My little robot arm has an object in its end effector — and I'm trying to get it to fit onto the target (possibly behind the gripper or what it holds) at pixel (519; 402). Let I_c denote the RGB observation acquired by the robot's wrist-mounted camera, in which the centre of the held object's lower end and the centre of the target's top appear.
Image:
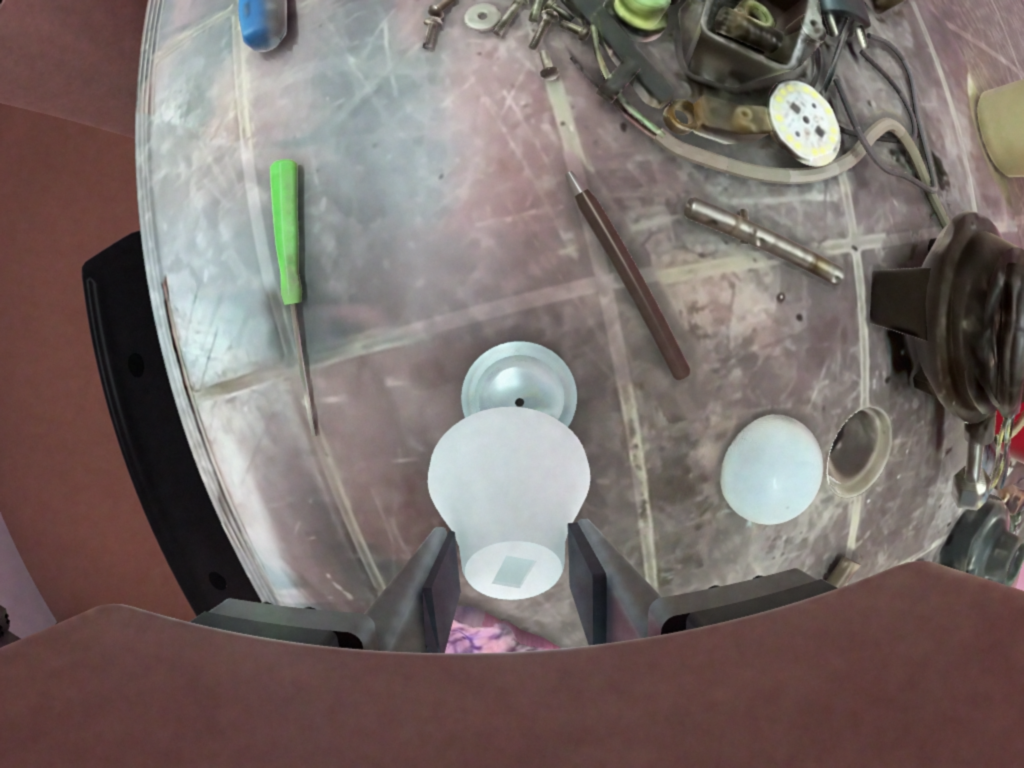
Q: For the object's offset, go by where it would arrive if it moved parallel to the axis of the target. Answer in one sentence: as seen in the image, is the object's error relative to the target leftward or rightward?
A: Its error is leftward.

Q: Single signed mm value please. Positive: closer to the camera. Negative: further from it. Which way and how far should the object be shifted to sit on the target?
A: 18

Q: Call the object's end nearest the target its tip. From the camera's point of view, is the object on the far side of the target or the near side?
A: The far side

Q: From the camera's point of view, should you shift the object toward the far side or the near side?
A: The near side

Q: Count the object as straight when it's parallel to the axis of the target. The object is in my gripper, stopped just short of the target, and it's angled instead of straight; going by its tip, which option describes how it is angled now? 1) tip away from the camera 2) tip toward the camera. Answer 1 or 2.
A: 2
